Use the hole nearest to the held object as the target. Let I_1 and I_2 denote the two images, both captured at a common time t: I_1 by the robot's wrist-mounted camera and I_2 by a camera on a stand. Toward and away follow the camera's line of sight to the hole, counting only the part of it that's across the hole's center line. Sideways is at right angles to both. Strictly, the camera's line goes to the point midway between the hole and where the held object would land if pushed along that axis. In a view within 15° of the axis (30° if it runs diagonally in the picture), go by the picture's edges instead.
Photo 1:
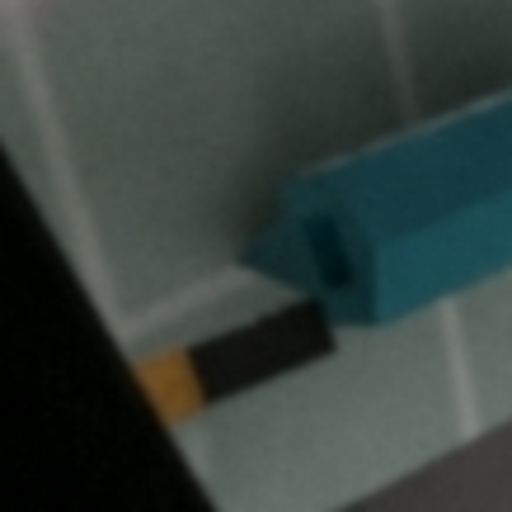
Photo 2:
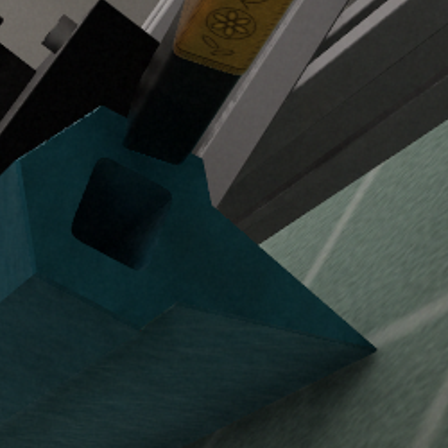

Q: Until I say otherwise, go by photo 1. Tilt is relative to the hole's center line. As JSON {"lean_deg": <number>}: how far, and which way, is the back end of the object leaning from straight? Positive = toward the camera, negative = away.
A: {"lean_deg": 11}

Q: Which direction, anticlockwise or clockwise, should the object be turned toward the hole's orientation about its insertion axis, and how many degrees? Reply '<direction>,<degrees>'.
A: clockwise,6

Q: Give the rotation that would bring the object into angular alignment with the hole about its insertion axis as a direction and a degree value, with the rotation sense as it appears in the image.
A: clockwise 6 deg

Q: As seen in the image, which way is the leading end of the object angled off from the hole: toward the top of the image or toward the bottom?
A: bottom

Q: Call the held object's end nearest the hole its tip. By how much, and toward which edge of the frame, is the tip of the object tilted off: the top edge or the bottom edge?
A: 2° toward the bottom edge

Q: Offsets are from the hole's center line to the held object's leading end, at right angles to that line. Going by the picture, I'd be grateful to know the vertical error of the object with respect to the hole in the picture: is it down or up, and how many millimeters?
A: Down, 6 mm

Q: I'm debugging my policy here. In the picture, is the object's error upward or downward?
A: Downward

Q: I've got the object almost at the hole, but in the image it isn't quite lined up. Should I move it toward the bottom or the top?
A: top
